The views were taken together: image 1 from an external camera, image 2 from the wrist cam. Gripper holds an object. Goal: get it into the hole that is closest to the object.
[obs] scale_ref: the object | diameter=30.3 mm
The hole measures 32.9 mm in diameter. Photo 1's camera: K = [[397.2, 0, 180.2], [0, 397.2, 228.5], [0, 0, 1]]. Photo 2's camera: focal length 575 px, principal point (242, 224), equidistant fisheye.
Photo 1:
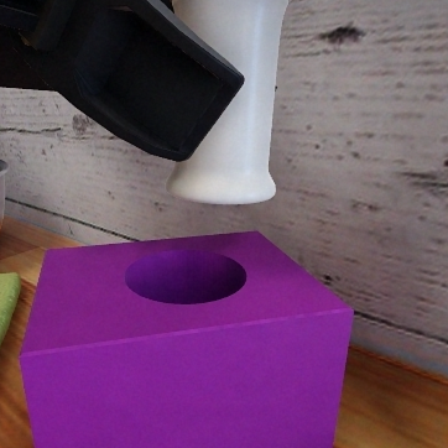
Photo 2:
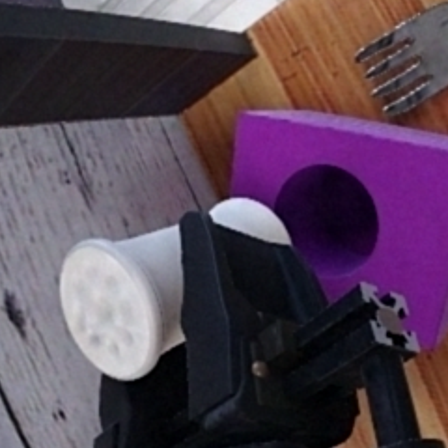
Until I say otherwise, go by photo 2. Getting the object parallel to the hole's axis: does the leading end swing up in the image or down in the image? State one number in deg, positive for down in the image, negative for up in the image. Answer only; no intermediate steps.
0
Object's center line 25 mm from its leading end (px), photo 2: (185, 279)
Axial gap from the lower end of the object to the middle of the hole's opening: 19.6 mm
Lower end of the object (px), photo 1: (219, 192)
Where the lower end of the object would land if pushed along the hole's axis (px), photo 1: (217, 257)
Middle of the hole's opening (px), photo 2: (323, 222)
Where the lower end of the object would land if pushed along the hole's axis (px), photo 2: (284, 238)
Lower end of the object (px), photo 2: (248, 253)
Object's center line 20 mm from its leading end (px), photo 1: (223, 118)
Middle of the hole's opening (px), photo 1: (185, 273)

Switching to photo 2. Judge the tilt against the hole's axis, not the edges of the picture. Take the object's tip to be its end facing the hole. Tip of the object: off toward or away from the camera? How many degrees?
Toward, 3°
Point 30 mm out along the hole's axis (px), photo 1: (184, 162)
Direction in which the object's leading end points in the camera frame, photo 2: [0.59, -0.20, 0.78]
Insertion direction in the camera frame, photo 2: [0.55, -0.18, 0.81]
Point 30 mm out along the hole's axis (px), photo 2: (268, 244)

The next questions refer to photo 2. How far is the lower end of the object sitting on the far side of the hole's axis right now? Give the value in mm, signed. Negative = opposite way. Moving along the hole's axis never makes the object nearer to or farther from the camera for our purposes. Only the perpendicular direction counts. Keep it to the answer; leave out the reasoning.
14.1

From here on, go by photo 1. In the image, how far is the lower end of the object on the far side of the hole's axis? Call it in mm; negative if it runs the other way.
10.7

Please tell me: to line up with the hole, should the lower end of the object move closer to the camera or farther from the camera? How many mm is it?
10.7 mm closer

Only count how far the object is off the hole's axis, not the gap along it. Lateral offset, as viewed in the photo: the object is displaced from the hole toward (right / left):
Right

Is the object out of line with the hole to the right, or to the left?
right
